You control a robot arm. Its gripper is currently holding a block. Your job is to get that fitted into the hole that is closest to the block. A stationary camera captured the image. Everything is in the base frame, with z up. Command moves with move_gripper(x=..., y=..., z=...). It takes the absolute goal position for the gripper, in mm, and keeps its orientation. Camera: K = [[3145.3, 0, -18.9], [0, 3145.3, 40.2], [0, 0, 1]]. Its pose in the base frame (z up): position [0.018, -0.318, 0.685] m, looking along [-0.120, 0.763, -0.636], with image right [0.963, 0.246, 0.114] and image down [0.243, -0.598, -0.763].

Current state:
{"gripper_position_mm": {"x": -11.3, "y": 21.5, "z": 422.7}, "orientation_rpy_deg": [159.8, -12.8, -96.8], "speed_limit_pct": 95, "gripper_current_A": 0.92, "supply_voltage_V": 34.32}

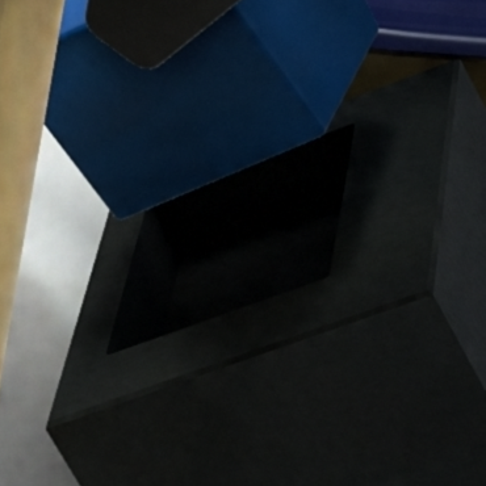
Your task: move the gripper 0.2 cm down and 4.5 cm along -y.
move_gripper(x=-11.3, y=-23.5, z=420.7)

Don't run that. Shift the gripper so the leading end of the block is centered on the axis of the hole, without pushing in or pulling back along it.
move_gripper(x=-20.2, y=22.0, z=415.6)
